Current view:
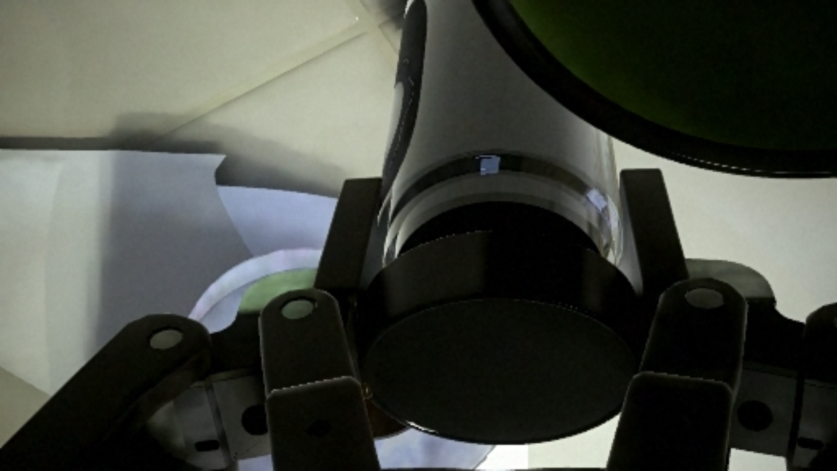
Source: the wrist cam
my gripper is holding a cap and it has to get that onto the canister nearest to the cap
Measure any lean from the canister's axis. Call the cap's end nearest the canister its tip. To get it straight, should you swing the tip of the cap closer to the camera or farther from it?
farther
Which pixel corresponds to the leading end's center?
(499, 316)
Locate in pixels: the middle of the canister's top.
(498, 258)
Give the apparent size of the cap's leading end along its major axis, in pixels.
276 px
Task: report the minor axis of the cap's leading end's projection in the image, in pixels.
158 px
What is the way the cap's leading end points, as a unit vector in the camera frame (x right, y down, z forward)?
[0.05, -0.77, 0.63]
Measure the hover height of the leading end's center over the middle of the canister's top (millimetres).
13.1 mm
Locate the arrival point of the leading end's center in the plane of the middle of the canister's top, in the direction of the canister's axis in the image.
(499, 261)
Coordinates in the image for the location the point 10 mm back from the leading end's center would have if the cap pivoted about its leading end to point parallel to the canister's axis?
(499, 364)
